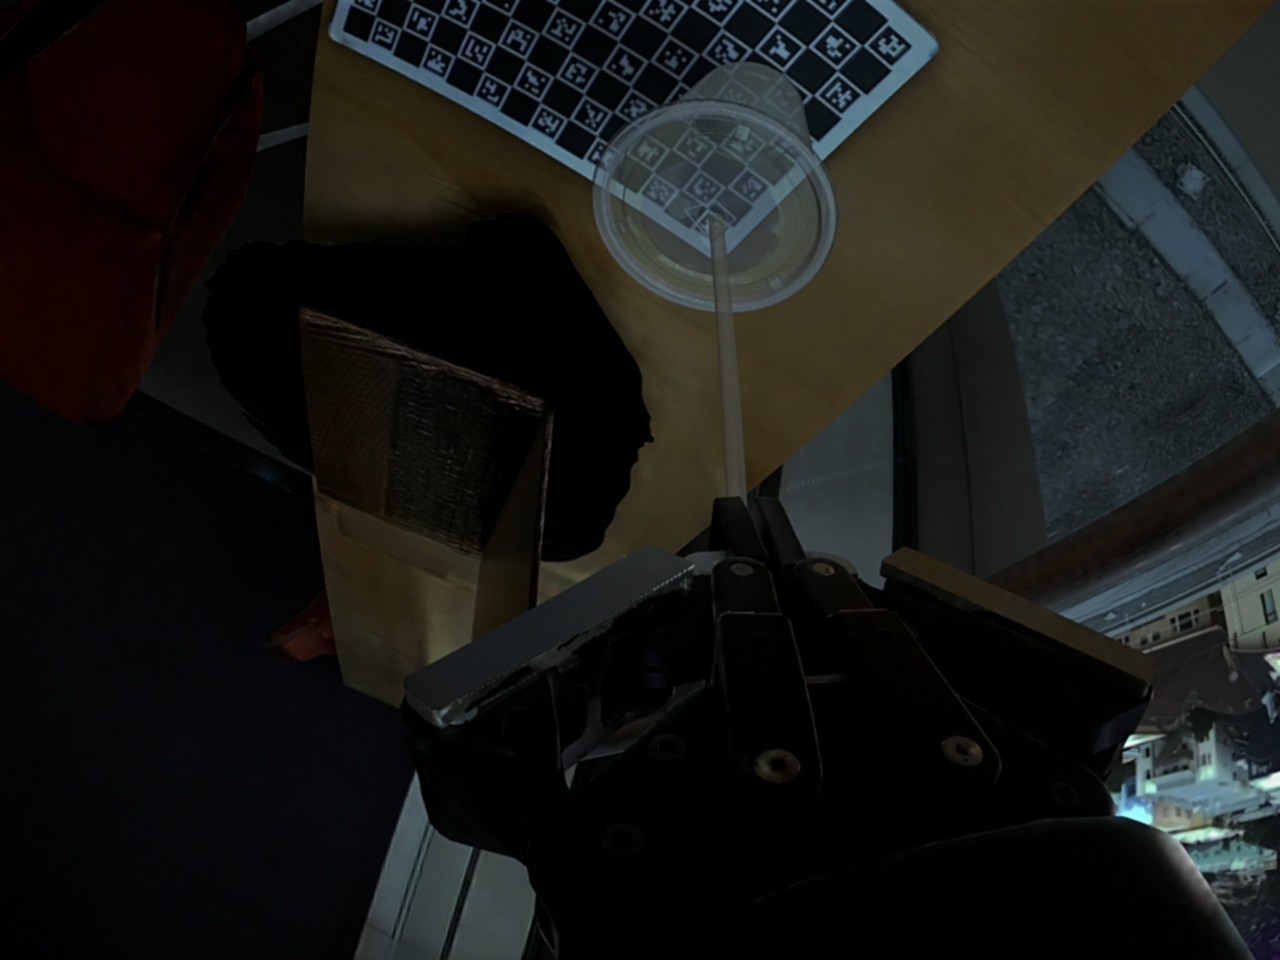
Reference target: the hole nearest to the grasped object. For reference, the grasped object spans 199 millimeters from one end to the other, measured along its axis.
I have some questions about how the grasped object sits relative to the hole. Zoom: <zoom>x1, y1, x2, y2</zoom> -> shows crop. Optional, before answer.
<zoom>670, 200, 780, 310</zoom>
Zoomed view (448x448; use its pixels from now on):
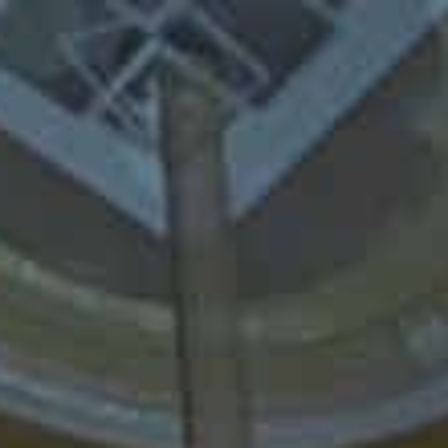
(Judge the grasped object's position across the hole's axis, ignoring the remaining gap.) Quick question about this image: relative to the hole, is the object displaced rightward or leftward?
It's displaced rightward.
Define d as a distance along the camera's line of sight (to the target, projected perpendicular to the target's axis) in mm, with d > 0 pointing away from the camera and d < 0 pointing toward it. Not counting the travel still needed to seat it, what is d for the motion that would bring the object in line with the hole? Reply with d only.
3.0
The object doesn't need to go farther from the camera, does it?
Yes, it does.
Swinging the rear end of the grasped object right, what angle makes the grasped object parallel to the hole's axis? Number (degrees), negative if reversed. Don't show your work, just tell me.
-13
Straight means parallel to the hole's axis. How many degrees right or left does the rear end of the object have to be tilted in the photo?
13° left.
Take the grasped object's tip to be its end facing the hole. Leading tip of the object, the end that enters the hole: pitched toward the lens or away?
Toward the lens
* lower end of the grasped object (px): (185, 77)
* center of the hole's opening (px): (155, 79)
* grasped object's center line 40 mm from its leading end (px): (211, 359)
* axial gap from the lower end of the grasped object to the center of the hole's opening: 2.8 mm
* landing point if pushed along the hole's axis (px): (189, 63)
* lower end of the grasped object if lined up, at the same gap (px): (150, 93)
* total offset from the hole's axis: 4.1 mm
